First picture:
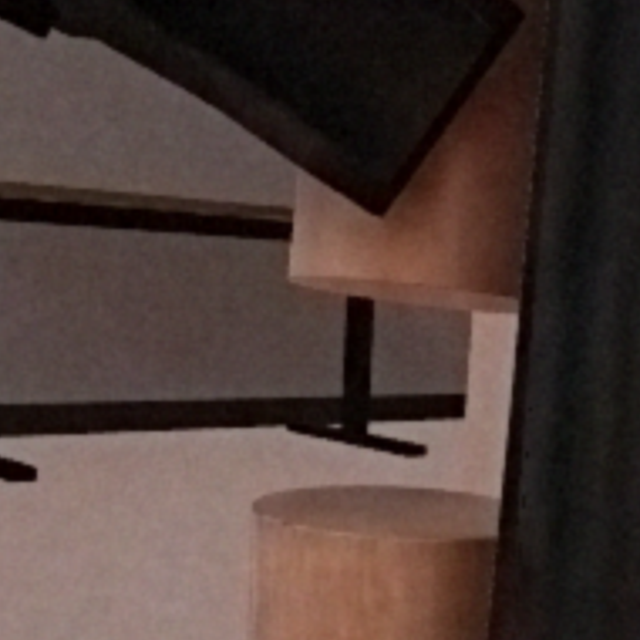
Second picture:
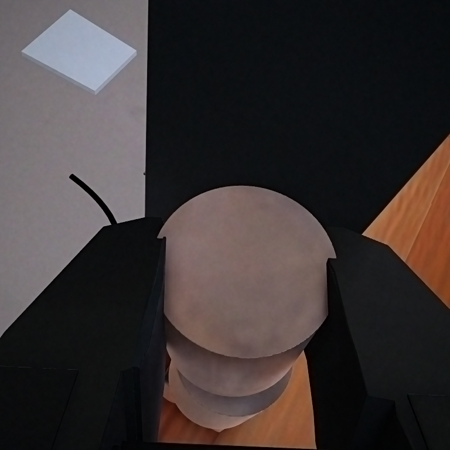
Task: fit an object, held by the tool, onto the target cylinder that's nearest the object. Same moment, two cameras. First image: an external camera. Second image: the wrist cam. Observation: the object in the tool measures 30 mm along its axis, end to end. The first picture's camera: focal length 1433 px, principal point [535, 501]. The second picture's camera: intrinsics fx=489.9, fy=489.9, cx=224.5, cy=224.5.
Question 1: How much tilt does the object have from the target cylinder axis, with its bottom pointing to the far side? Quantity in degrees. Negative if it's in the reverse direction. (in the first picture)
-5

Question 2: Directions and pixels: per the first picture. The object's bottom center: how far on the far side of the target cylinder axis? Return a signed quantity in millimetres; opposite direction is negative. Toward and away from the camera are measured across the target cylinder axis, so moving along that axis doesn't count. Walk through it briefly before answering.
The first picture: bottom at [433, 297], target cylinder at [401, 509]
The second picture: bottom at [233, 324], target cylinder at [235, 352]
Let g be the gap along the axis, d the offset away from the first picture's camera, and s the offset to the right in the first picture
s ≈ 2.1 mm
In the first picture it looks 21.1 mm out along the axis: 0.98 g + 0.17 d = 21.1
In the second picture it looks 4.3 mm out along the axis: 0.28 g - 0.77 d + 0.57 s = 4.3
Solving: g = 20.9 mm, d = 3.6 mm
Answer: +3.6

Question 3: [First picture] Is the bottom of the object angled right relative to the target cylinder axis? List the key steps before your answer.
Bottom at [433, 297]
10 mm back along its center line: [444, 196]
If it were straight, that would be at [439, 195]
The difference has a component of 5.4 px right
At about 10.19 px/mm, that's 5.4 / 10.19 = 0.5 mm
Its back end leans asin(0.5 / 10) = 3° that way, so its bottom points left
Answer: no

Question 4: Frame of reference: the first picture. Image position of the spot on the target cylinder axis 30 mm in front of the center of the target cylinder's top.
[417, 200]

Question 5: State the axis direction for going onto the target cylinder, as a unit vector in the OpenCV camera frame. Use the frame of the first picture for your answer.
[-0.07, 0.98, 0.16]

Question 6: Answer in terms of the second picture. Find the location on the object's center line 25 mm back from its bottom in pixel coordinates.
[242, 276]

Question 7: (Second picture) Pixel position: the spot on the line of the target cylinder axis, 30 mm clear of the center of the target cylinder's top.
[262, 316]

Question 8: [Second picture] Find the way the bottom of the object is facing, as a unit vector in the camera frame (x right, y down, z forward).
[-0.05, 0.48, 0.87]

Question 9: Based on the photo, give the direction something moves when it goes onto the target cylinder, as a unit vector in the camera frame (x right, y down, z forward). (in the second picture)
[-0.15, 0.46, 0.87]

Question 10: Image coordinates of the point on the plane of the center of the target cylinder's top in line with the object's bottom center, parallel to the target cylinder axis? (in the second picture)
[218, 348]

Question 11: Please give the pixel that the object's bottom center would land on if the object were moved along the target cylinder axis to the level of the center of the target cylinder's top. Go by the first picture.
[422, 504]
